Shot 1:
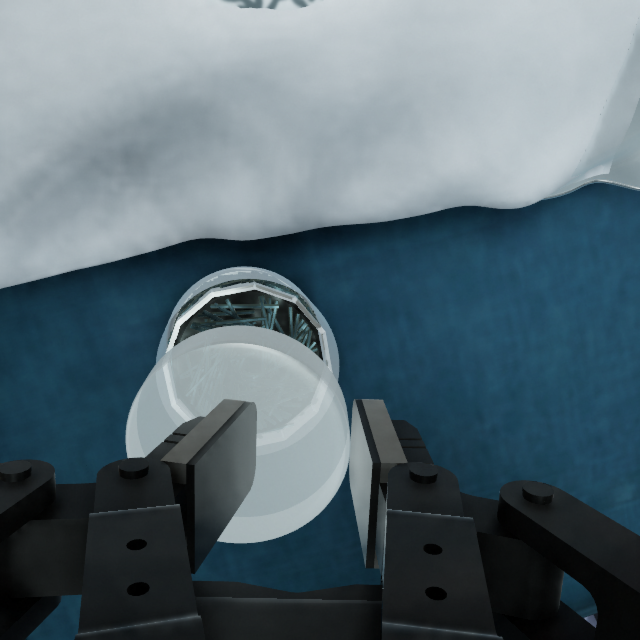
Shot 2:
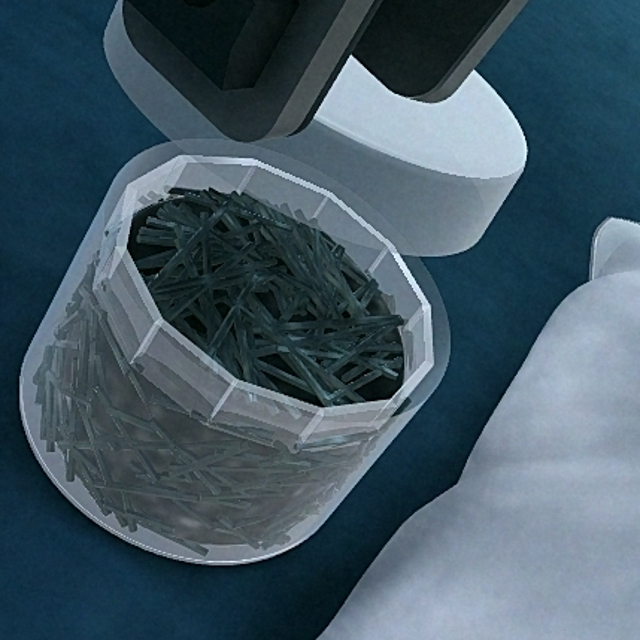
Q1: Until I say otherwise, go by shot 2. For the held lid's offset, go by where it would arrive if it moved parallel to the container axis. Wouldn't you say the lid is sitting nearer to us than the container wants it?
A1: No
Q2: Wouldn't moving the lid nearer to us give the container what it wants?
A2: Yes
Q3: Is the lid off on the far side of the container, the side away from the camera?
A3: Yes
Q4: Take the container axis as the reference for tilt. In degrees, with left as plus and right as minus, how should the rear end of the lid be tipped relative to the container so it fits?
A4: -4°
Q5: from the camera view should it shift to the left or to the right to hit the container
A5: to the right
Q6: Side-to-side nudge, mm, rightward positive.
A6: 8 mm
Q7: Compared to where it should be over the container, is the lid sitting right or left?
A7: left
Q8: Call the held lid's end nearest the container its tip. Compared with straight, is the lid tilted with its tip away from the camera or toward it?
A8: It's tilted with its tip toward the camera.
